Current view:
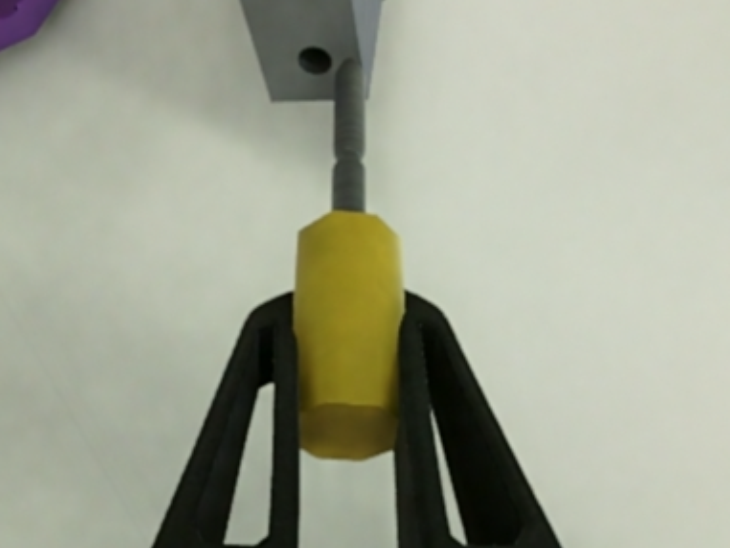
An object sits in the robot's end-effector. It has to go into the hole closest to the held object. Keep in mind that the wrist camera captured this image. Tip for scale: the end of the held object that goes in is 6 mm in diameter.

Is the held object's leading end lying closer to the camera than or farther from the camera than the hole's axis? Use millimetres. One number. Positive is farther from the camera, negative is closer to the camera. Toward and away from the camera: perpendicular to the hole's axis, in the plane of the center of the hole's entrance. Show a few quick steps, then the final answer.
Leading end at (349, 64), hole at (314, 60)
Gap along the axis ≈ 2.9 mm
Pushed straight in, it lands at (351, 53)
Its miss has a component of 14.0 px closer to the camera
Scale that way ≈ 3.95 px/mm
Offset = 14.0 / 3.95 = 3.5 mm
Final answer: -3.5

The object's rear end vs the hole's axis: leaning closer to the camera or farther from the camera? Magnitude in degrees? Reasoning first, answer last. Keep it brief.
Leading end at (349, 64)
50 mm back along its center line: (347, 259)
If it were straight, that would be at (315, 287)
The difference has a component of 28.1 px closer to the camera
At about 3.09 px/mm, that's 28.1 / 3.09 = 9.1 mm
Its rear end leans asin(9.1 / 50) = 10° that way, so its leading end points farther from the camera
Final answer: Closer, 10°

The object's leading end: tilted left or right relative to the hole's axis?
Left

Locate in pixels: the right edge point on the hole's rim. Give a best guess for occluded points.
(331, 64)

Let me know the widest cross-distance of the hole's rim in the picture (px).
35 px

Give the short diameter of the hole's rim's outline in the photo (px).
27 px

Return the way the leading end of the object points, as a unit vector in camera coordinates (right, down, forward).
[0.03, -0.88, 0.48]

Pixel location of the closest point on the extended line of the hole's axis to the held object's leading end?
(313, 72)
